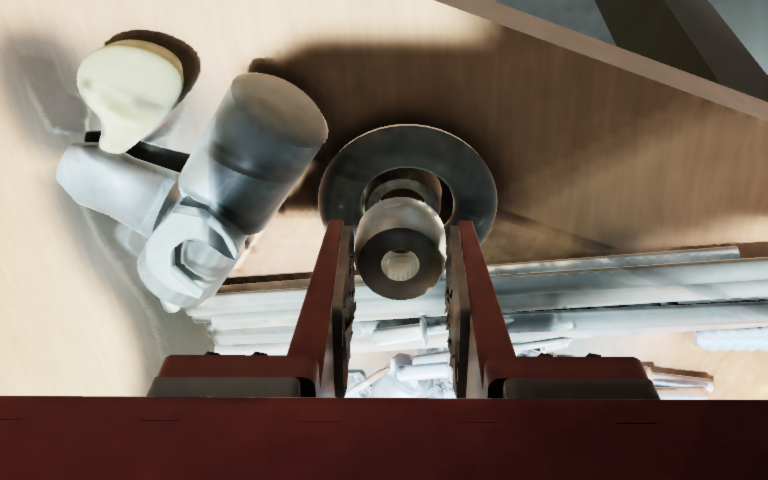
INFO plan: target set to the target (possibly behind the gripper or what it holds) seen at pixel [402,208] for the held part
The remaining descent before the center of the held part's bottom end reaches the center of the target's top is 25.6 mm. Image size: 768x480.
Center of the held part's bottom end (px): [400, 236]
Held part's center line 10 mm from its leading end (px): [400, 256]
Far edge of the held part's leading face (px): [399, 274]
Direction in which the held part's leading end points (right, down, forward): [0.03, -0.49, 0.87]
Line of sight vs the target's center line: 34.4°
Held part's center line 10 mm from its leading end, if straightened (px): [400, 260]
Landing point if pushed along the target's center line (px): [402, 182]
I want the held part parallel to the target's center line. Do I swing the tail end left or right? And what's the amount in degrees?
Left, 0.2°
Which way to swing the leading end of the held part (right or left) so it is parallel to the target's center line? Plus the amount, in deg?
Right, 0.2°
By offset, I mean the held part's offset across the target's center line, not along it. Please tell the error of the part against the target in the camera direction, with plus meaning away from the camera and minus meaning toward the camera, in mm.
-9 mm
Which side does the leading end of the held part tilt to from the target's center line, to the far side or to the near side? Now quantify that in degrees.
Far side, 7.4°
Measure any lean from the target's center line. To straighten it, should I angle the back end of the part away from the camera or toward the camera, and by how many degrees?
Away from the camera, 7.4 degrees
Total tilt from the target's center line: 7.4°
